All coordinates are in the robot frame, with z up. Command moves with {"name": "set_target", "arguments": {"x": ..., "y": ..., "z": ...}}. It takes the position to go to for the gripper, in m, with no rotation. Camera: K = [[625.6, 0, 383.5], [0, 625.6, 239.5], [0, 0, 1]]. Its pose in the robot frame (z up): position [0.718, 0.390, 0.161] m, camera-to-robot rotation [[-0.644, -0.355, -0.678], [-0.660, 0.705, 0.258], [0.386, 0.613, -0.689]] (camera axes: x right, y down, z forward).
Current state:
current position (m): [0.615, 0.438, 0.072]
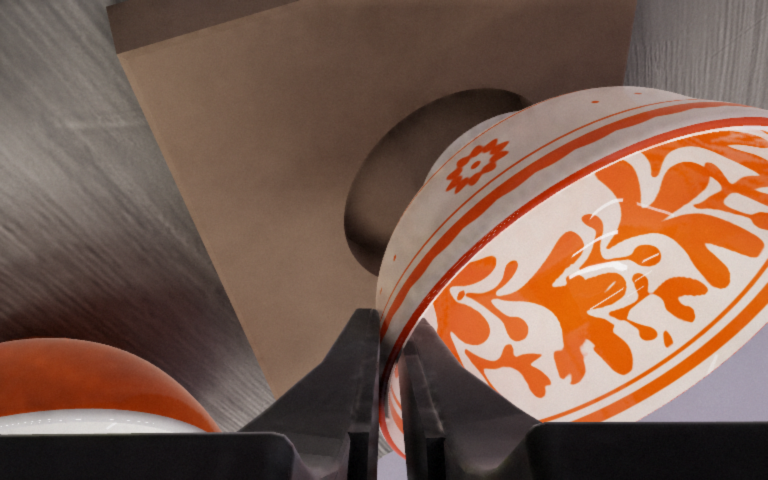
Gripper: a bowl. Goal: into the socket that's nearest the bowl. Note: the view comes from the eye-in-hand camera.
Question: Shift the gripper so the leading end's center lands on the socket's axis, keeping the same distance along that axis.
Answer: {"name": "set_target", "arguments": {"x": 0.617, "y": 0.450, "z": 0.072}}
